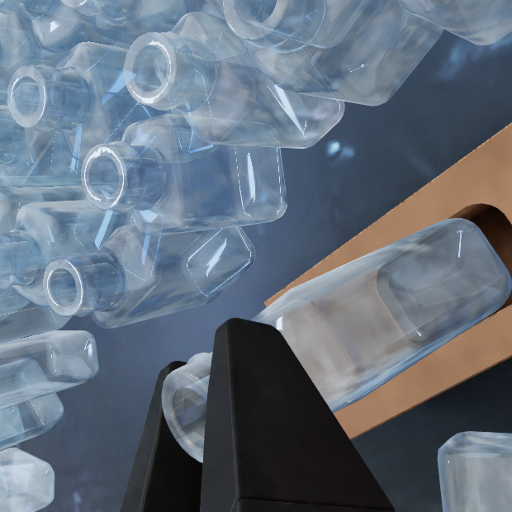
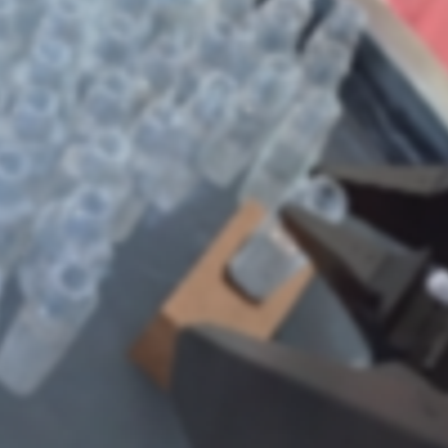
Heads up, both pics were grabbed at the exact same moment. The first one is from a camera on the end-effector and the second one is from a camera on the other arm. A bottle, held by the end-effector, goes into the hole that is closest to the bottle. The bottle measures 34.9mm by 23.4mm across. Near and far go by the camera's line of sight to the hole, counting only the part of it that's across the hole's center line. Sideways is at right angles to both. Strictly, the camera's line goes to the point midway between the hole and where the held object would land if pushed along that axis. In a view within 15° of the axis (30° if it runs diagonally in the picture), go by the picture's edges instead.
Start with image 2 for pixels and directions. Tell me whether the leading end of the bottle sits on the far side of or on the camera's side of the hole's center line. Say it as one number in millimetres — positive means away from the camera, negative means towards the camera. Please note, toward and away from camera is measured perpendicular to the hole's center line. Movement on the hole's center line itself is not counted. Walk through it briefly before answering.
Image 2: leading end at [262, 261], hole at [256, 268]
Image 1: leading end at [441, 282], hole at [452, 278]
Let g be the gap along the axis, d the offset away from image 2's camera, and s the offset downward in image 2
s ≈ 0.0 mm
In image 2 it looks 4.2 mm out along the axis: 0.63 g + 0.77 d = 4.2
In image 1 it looks 2.6 mm out along the axis: 0.32 g - 0.94 d - 0.12 s = 2.6
Solving: g = 7.1 mm, d = -0.4 mm
Answer: -0.4
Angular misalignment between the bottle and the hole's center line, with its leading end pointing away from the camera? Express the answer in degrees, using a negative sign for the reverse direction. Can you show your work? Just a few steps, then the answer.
If it were straight, the bottle would be seen about 40° from end-on
It's seen about 24° from end-on
Its rear end leans 40 - 24 = 16° towards the camera, so its leading end points away from the camera
Answer: 16
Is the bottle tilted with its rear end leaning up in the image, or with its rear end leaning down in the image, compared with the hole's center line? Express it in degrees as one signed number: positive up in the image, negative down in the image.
-3
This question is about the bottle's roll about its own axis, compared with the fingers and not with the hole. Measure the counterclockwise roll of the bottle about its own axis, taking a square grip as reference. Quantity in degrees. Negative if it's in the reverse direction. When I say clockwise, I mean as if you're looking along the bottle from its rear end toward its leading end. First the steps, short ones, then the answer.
Across its leading end, its midline runs from [244, 245] to [280, 277]
Square in the fingers, that would run from [244, 244] to [280, 278]
So it's rolled about 1° counterclockwise
Answer: 1
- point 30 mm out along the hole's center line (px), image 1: [408, 294]
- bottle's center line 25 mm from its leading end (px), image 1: [381, 315]
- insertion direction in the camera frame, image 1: [0.59, -0.15, 0.79]
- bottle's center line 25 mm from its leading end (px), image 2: [279, 244]
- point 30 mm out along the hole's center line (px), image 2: [284, 234]
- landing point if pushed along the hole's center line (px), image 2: [256, 269]
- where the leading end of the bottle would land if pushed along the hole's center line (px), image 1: [450, 278]
